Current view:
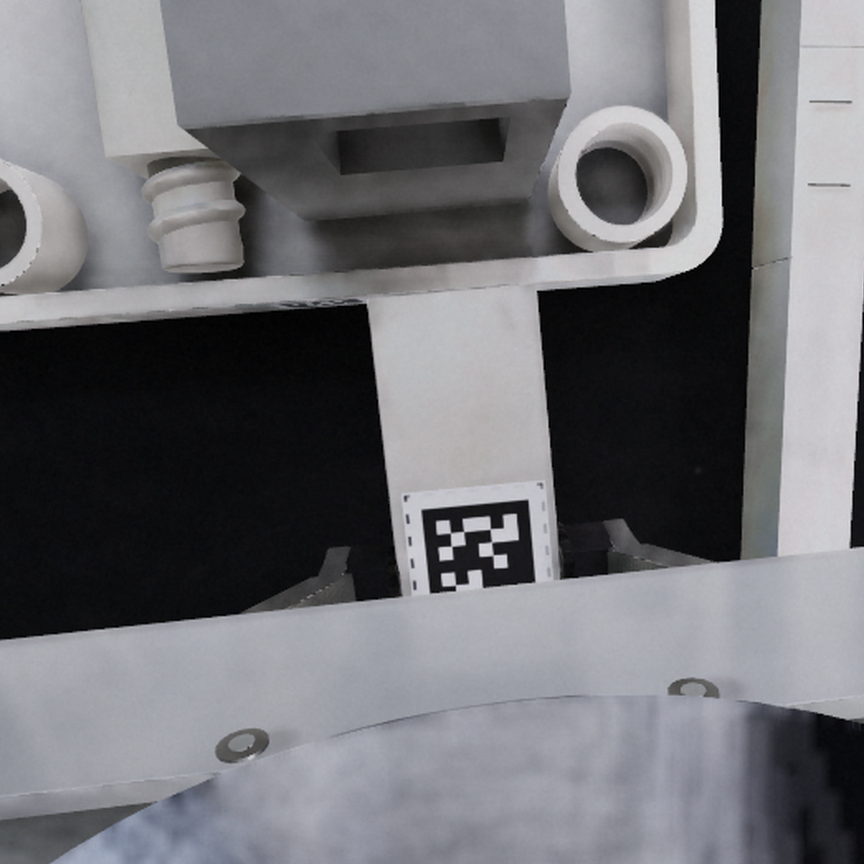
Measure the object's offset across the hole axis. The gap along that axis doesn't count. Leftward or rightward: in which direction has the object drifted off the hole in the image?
Rightward
